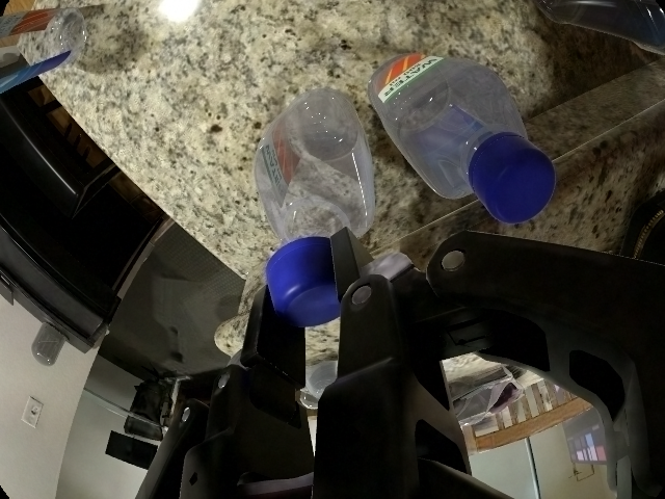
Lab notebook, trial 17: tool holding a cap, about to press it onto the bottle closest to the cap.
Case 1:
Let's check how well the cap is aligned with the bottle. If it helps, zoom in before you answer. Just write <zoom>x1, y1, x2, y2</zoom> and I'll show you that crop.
<zoom>230, 210, 350, 330</zoom>
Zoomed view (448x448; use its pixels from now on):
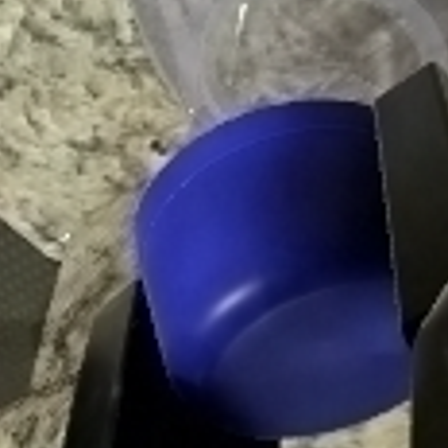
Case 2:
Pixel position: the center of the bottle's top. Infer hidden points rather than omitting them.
(303, 164)
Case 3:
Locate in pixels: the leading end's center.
(284, 212)
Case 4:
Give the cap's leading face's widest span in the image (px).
306
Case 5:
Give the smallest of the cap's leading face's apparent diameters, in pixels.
199
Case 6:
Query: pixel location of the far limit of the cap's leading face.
(275, 306)
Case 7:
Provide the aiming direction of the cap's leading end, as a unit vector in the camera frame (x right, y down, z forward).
[-0.32, -0.69, 0.65]
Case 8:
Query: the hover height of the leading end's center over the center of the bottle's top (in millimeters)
7
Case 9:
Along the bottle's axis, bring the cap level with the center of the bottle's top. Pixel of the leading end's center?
(289, 165)
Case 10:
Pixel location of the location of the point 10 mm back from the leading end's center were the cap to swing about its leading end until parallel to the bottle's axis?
(277, 289)
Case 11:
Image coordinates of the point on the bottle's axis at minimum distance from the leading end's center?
(299, 211)
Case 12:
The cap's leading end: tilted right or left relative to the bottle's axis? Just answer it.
Left
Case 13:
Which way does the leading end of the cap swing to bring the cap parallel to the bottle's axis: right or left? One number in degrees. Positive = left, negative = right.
-19
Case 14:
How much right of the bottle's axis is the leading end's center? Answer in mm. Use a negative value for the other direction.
-1
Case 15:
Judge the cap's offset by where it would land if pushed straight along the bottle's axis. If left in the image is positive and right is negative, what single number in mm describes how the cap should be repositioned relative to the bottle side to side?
-1 mm
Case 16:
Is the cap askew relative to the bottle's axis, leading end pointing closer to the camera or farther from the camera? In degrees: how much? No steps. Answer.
3° closer
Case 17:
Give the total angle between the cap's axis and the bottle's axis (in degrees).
19
